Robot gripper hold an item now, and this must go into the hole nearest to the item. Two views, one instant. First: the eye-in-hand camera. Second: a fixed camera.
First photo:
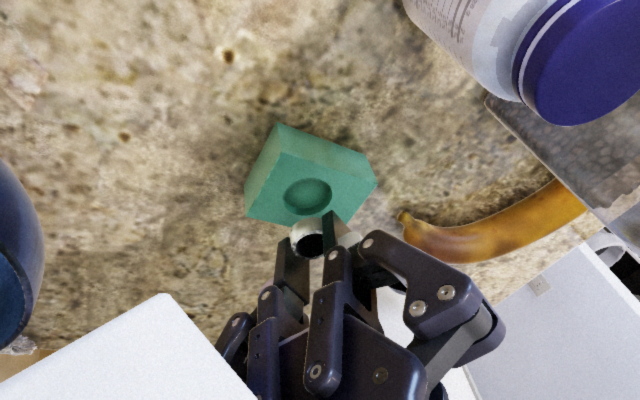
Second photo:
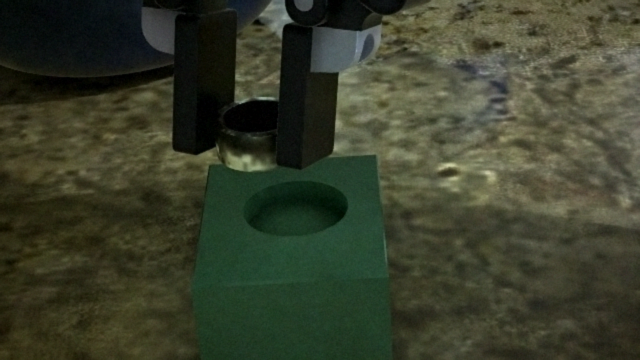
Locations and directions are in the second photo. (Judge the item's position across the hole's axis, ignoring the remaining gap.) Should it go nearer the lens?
No

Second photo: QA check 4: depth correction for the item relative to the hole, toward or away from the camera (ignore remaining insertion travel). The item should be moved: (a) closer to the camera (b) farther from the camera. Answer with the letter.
b

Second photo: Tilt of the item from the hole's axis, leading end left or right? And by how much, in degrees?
Left, 0.6°

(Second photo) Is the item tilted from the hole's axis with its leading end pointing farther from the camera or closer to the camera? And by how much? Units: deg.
Closer, 0.7°

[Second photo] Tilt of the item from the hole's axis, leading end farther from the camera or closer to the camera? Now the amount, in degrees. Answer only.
Closer, 0.7°

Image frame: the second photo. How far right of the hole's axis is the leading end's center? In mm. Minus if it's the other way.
-8.1

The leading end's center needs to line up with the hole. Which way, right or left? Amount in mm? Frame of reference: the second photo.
Right, 8.1 mm
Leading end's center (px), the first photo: [310, 231]
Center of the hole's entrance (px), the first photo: [307, 197]
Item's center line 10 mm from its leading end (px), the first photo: [313, 244]
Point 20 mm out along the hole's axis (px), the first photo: [313, 221]
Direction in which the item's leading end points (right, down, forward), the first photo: [-0.17, -0.66, 0.73]
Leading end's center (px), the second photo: [260, 151]
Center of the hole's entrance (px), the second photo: [295, 207]
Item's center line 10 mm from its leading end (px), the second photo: [257, 118]
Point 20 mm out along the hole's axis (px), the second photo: [289, 145]
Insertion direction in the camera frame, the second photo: [0.07, 0.86, 0.50]
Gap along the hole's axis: 20.0 mm
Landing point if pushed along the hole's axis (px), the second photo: [267, 213]
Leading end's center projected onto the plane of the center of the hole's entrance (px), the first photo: [305, 207]

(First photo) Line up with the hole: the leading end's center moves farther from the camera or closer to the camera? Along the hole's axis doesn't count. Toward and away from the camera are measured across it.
Closer

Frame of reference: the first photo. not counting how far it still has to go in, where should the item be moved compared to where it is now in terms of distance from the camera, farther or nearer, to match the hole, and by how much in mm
nearer, 7.7 mm
